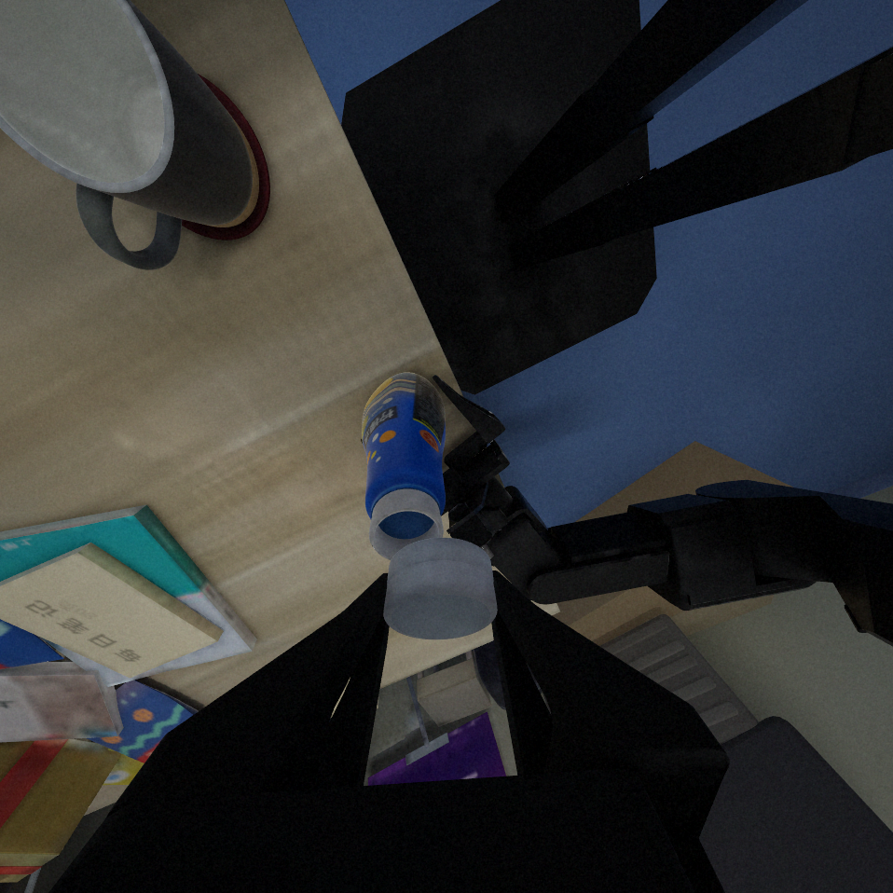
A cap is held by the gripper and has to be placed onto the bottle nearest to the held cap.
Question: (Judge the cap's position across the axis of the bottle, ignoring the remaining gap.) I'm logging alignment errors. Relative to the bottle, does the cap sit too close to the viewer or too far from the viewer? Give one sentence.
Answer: It sits too close to the viewer.

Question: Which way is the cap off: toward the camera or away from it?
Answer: Toward the camera, 3 mm.

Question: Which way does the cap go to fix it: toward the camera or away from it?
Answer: Away from the camera, 3 mm.

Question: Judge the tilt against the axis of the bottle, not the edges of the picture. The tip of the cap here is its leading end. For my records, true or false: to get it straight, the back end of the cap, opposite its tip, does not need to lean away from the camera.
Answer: True

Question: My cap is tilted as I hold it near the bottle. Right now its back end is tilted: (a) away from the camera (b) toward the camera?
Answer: a

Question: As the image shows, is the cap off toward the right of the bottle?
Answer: Yes

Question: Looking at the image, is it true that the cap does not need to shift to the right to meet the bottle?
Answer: Yes

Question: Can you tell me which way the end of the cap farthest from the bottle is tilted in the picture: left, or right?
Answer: Left

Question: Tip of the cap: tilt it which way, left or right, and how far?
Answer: 6.3° to the left
